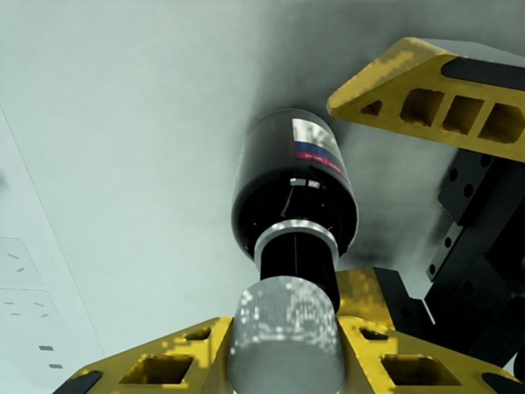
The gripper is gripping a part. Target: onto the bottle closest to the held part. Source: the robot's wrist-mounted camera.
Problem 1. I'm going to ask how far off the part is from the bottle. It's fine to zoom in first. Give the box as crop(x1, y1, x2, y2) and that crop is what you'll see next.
crop(180, 174, 400, 394)
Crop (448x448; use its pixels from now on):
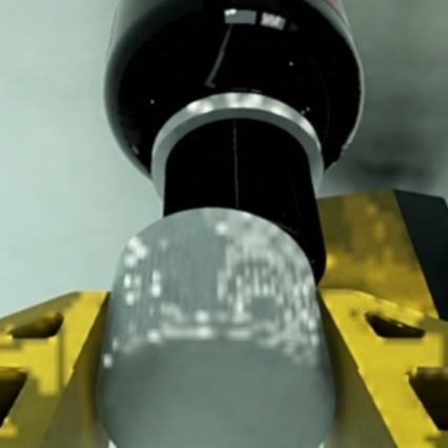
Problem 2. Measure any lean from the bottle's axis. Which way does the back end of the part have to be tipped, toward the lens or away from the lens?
Away from the lens
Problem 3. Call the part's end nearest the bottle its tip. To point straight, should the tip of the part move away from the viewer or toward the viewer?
toward
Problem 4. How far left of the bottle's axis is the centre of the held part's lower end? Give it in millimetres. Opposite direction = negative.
4.4
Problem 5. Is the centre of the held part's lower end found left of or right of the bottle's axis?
Left
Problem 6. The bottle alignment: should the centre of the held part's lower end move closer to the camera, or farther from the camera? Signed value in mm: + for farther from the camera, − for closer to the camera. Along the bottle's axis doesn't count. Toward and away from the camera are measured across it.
-0.4
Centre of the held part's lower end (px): (212, 289)
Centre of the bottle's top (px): (243, 264)
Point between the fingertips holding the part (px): (212, 323)
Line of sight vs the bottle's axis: 51°
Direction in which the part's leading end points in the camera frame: [0.04, -0.41, 0.91]
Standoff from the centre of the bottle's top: 3.7 mm
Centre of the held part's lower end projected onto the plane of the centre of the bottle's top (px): (211, 267)
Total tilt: 10°
